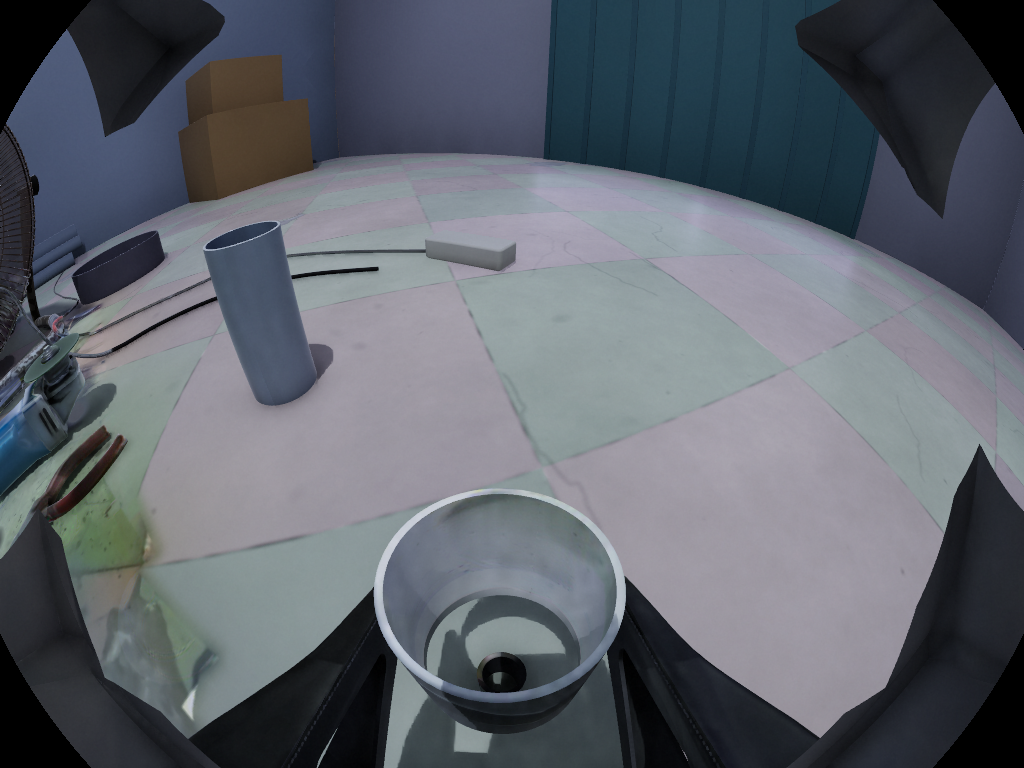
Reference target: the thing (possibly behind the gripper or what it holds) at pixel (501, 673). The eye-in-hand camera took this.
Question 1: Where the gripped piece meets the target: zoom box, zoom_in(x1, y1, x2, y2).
zoom_in(380, 488, 660, 768)
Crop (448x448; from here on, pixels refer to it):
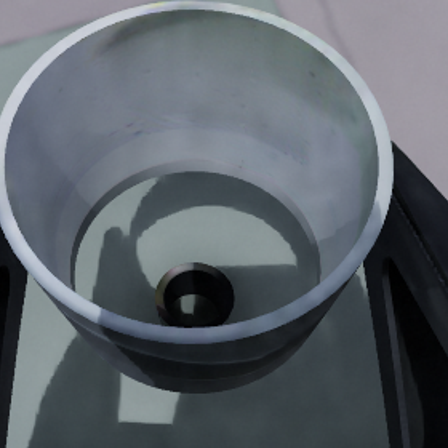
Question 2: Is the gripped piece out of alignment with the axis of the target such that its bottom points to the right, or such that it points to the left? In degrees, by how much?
right, 1 degree
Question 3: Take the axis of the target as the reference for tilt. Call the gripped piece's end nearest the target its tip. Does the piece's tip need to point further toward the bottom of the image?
No
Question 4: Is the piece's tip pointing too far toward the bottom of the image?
Yes
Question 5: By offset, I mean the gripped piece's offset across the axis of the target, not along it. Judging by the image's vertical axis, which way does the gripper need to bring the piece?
Down
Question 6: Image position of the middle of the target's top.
x=194, y=297
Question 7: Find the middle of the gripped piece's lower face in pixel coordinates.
x=195, y=272
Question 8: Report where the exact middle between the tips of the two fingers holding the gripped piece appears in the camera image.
x=194, y=173
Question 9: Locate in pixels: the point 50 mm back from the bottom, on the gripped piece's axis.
x=191, y=173
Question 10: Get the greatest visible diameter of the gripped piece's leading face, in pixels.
261 px
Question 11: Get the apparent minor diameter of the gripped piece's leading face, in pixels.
228 px
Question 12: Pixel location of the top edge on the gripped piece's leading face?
x=197, y=164
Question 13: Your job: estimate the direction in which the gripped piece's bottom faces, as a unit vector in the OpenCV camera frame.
[-0.01, 0.84, 0.54]
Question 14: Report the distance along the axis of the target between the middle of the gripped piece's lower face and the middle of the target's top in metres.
Can't tell exactly when looking along the axis: about 0.0110 to 0.0270 m. A look from the side would settle it.
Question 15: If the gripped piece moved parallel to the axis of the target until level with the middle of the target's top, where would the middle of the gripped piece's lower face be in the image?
x=194, y=286
